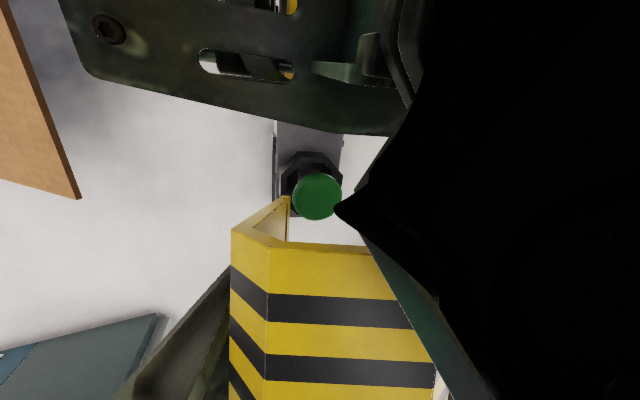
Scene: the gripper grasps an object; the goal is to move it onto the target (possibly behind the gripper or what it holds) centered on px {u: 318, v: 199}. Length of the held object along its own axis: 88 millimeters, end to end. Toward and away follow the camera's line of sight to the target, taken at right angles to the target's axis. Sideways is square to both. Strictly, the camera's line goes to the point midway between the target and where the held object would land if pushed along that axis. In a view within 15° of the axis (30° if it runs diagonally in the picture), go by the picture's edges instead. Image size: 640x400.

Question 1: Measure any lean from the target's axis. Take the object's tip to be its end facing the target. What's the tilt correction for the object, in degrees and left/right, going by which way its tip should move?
4° left
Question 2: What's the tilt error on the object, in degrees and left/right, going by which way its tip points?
4° right
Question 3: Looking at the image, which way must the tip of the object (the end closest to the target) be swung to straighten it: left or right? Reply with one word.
left
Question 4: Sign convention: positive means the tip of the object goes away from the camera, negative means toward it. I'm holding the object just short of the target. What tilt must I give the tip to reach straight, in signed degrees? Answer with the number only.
-23
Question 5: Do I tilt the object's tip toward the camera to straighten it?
Yes.
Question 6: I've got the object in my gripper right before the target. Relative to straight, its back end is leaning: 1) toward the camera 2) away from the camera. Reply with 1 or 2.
1
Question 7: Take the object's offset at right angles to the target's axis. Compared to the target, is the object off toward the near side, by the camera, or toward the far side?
Toward the far side, 18 mm.
